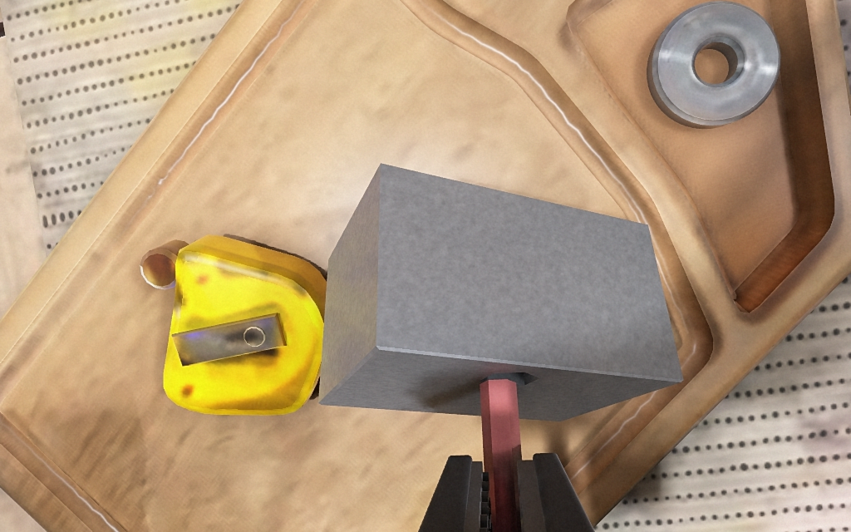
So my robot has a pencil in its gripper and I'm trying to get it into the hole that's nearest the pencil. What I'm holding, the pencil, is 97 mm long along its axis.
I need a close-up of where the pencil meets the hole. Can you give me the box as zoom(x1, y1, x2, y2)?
zoom(330, 282, 580, 532)
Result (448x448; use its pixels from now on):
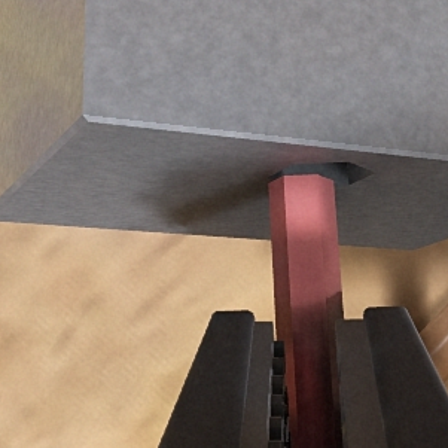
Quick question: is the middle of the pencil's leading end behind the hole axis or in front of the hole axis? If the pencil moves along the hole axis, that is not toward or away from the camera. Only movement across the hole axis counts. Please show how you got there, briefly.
Leading end at [300, 181], hole at [321, 175]
Gap along the axis ≈ 1.3 mm
Pushed straight in, it lands at [300, 171]
Its miss has a component of 5.1 px toward the viewer
Scale that way ≈ 2.2 px/mm
Offset = 5.1 / 2.2 = 2.3 mm
Answer: in front
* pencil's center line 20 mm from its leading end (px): [312, 364]
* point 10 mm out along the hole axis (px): [329, 260]
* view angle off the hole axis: 75°
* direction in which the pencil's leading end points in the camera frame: [-0.01, -0.90, 0.43]
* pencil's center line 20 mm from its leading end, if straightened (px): [314, 364]
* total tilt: 1°
